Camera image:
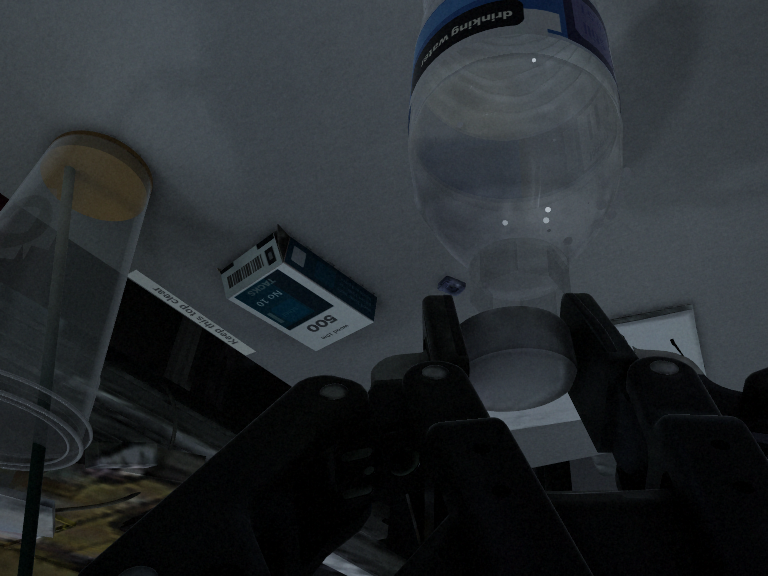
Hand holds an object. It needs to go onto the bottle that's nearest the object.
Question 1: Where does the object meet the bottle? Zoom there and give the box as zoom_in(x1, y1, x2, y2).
zoom_in(380, 210, 630, 460)
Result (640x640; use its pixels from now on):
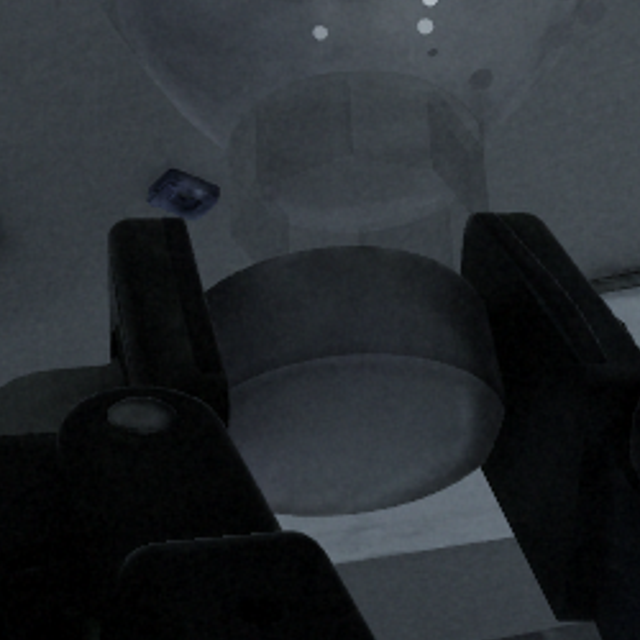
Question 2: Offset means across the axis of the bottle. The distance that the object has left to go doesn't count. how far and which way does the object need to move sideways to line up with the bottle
3.3 mm right
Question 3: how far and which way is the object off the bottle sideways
3.3 mm left
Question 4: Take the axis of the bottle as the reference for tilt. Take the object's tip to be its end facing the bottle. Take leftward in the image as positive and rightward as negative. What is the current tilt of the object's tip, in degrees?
6°
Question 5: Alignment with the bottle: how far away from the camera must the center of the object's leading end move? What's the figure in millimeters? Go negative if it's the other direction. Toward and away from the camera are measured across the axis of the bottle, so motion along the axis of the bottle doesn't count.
-4.5
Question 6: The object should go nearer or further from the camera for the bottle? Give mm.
Nearer, 4.5 mm.
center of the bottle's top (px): (357, 226)
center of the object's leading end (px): (326, 333)
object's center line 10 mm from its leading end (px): (340, 425)
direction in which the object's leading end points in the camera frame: [-0.02, -0.79, 0.61]
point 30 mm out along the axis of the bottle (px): (370, 508)
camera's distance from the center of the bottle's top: 17.2 cm
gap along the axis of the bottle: 9.0 mm
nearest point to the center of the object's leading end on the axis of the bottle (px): (361, 305)
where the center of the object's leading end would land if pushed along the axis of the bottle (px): (324, 256)
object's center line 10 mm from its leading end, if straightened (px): (329, 425)
